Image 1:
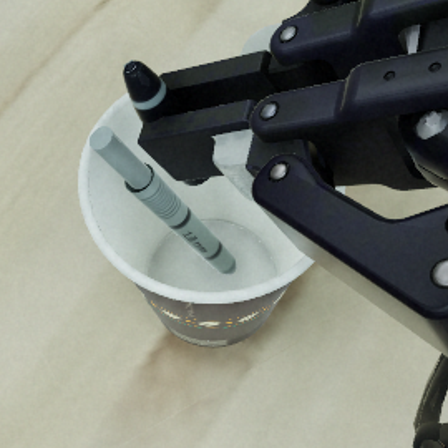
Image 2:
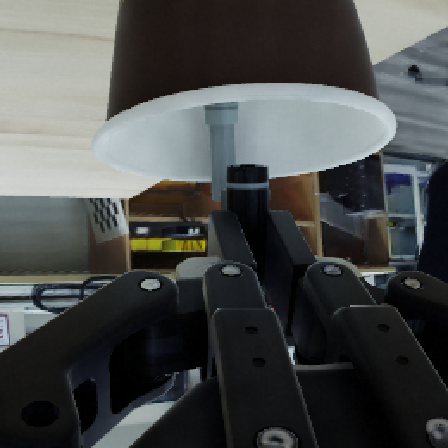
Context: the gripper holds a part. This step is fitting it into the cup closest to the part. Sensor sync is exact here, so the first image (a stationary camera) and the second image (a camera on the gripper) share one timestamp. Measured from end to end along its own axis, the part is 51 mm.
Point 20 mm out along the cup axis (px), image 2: (250, 217)
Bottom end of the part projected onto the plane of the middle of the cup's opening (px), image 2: (246, 153)
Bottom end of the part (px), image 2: (247, 165)
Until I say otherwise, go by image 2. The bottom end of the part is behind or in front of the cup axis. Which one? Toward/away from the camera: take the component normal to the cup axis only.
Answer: Behind
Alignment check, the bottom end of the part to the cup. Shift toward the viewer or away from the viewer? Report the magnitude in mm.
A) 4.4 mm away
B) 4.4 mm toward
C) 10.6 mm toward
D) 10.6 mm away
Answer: B
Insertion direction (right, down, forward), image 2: [-0.04, -0.99, 0.12]
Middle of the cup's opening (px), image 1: (210, 175)
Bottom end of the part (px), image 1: (196, 169)
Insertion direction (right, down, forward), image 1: [0.04, 0.33, 0.94]
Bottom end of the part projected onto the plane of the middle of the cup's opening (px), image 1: (196, 175)
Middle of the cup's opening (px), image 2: (245, 149)
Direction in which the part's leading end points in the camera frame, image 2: [-0.03, -0.98, -0.20]
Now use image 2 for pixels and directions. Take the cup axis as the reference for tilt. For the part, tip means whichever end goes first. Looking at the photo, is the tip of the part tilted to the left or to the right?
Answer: To the right.
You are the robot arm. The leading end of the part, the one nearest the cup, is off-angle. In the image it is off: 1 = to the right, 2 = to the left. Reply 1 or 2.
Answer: 1
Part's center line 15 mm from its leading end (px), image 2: (247, 215)
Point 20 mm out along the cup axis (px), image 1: (209, 143)
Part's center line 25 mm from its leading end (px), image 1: (168, 124)
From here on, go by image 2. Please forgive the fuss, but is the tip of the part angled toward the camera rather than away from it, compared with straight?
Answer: Yes
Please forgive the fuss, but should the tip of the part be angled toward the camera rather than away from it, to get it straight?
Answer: No
